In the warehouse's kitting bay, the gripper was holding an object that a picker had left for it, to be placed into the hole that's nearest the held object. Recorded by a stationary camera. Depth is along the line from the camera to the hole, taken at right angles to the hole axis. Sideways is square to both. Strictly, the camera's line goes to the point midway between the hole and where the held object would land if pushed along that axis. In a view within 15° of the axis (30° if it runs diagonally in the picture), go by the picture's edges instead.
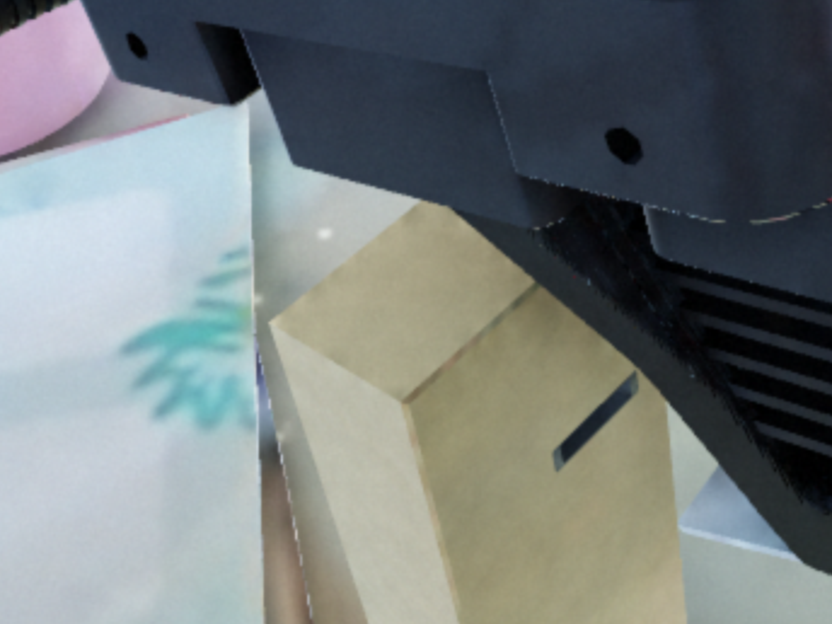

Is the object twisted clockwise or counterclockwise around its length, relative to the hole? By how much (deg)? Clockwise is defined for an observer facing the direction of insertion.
Counterclockwise, 5 degrees
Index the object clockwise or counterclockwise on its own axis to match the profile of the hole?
Clockwise
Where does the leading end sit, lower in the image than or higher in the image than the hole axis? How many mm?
Lower, 2 mm
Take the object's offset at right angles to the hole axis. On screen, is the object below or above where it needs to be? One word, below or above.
below
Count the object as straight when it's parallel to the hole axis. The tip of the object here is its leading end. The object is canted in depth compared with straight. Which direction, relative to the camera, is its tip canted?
Away from the camera
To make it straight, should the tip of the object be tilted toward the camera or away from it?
The tip should be tilted 15° toward the camera.
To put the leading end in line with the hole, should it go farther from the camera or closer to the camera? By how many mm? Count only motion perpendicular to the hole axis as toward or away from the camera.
Closer, 6 mm
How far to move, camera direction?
6 mm toward the camera.
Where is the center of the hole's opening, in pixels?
(596, 420)
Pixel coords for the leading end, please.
(702, 492)
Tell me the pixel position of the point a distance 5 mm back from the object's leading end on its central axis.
(734, 500)
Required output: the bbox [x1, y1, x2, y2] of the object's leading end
[674, 453, 729, 532]
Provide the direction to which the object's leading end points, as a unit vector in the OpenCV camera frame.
[-0.63, -0.04, 0.77]
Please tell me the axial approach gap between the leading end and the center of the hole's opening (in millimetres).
15 mm
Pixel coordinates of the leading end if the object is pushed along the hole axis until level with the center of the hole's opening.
(608, 440)
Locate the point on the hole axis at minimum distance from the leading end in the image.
(691, 472)
